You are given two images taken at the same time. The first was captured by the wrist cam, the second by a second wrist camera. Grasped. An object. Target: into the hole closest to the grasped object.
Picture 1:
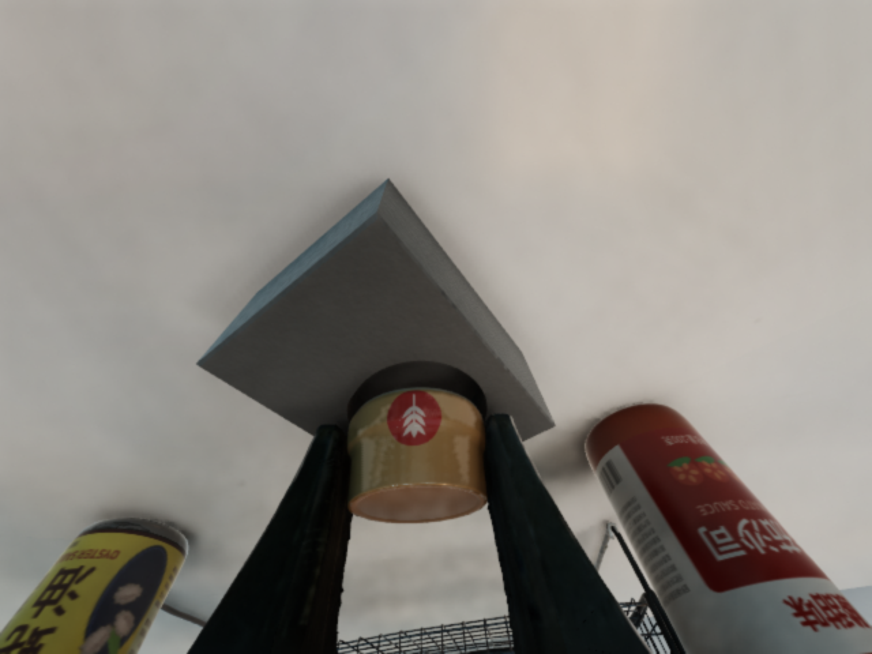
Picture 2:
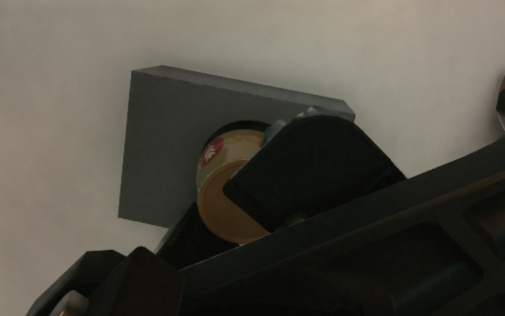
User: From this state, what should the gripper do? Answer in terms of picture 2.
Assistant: Tilt the object's back end 10° left and 7° toward the camera, pivoting on its leading end. Move the object 1.6 mm right. Then guide it straight in.

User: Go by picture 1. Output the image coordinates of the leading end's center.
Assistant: (417, 421)

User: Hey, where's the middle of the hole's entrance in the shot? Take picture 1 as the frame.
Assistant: (418, 414)

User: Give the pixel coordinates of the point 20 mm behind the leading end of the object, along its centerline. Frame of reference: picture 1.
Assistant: (418, 501)

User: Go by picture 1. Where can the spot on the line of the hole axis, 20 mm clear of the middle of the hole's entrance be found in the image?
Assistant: (420, 480)

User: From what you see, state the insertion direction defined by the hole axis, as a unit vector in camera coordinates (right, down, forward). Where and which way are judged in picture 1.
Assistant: [-0.06, -0.56, 0.83]

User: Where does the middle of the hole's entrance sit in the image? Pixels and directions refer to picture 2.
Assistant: (250, 173)

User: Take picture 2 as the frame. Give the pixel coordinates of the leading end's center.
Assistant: (245, 173)

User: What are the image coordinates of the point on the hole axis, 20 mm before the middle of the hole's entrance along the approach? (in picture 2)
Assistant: (244, 191)

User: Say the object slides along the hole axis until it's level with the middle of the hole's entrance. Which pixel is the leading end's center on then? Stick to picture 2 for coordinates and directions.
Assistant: (247, 170)

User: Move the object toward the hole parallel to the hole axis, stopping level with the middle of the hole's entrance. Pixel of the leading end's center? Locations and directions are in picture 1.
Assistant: (417, 411)
